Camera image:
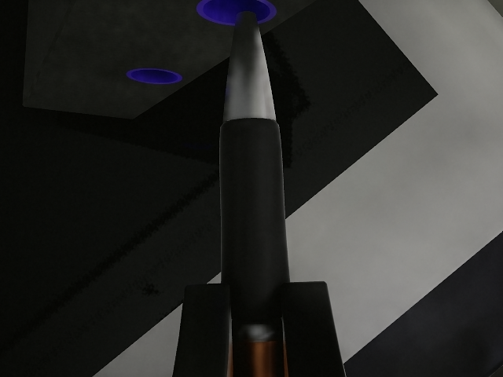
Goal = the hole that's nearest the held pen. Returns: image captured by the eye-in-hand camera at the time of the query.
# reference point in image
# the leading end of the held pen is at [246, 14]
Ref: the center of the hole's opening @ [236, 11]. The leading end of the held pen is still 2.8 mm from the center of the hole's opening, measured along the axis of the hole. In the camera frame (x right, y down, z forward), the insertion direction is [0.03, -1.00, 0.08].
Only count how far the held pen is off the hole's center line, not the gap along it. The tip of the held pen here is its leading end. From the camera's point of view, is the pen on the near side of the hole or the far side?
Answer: The near side.
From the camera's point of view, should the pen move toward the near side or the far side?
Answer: Toward the far side.
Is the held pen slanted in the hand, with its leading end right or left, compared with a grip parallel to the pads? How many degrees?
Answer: 0 deg
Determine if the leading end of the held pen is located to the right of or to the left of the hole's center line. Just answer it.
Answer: Right
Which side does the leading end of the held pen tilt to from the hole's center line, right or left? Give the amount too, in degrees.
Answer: 3 deg left
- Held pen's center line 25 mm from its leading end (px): [251, 158]
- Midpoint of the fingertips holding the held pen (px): [257, 330]
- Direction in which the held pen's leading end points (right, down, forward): [-0.03, -1.00, 0.08]
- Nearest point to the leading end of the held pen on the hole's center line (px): [236, 25]
